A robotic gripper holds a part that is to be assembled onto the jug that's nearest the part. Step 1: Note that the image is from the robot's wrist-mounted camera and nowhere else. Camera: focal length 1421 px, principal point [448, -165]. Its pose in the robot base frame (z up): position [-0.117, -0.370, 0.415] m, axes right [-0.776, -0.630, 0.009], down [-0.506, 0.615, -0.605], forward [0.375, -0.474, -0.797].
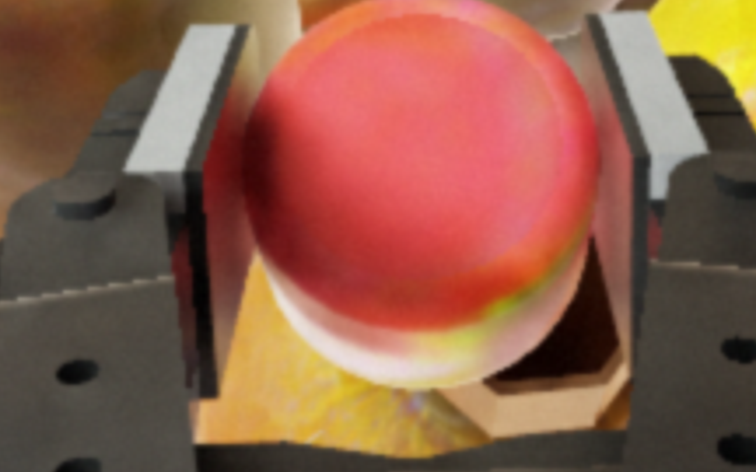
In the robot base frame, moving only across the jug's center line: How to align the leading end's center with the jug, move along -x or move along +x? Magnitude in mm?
-x, 10.9 mm
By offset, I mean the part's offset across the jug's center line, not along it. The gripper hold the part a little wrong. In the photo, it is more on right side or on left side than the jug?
Left side
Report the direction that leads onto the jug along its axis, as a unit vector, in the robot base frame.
[0.00, 0.00, -1.00]
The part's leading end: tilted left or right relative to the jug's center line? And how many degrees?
0 degrees
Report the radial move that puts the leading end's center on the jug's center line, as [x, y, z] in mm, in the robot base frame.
[-10.9, -6.3, 0.0]
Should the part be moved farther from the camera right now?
No
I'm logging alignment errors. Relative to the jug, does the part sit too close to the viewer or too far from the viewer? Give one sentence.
It sits too far from the viewer.
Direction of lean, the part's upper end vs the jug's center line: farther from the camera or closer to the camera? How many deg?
Closer, 1 degree
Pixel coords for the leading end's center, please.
[424, 224]
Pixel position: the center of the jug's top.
[535, 262]
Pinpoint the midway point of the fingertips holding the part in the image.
[420, 123]
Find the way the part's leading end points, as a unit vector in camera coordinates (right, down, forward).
[0.00, 0.59, 0.80]
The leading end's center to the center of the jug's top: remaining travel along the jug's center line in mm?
6.2 mm
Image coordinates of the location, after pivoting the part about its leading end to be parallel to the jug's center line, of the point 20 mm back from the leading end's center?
[423, 145]
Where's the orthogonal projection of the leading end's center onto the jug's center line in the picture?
[538, 241]
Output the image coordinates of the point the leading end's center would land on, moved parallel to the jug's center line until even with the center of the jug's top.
[424, 245]
